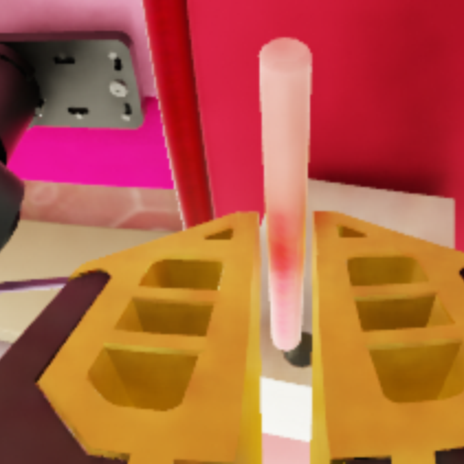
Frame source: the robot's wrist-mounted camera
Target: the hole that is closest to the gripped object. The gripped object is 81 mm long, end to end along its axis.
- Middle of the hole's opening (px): (301, 349)
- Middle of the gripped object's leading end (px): (286, 337)
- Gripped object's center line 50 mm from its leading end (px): (285, 207)
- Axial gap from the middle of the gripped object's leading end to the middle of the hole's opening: 5.7 mm
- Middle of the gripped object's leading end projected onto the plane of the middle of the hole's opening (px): (286, 347)
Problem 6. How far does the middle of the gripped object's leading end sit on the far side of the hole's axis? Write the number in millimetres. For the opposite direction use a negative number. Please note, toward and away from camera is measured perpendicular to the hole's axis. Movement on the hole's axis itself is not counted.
0.6
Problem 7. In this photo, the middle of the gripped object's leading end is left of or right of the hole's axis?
Left
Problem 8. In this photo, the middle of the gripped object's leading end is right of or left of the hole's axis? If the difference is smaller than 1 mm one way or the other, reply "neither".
Left
